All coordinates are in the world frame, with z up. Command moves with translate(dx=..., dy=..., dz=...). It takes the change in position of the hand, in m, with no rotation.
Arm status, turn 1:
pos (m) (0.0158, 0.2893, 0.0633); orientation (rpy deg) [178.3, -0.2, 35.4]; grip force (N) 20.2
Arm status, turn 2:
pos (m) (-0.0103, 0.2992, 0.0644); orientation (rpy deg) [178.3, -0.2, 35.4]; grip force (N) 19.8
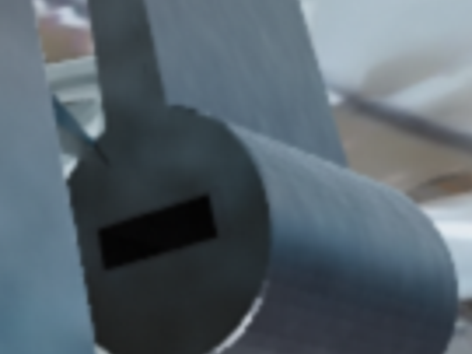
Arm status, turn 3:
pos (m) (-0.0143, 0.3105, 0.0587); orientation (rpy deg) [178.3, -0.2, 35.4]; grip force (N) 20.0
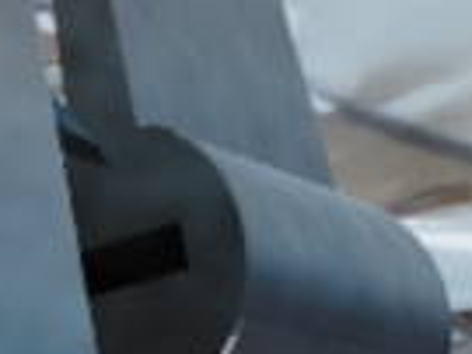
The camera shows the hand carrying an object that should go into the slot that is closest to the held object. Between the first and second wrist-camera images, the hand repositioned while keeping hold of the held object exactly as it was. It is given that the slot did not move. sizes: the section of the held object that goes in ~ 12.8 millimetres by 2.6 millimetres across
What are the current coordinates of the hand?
(-0.0143, 0.3105, 0.0587)
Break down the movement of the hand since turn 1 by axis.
(-0.0301, 0.0212, -0.0046)
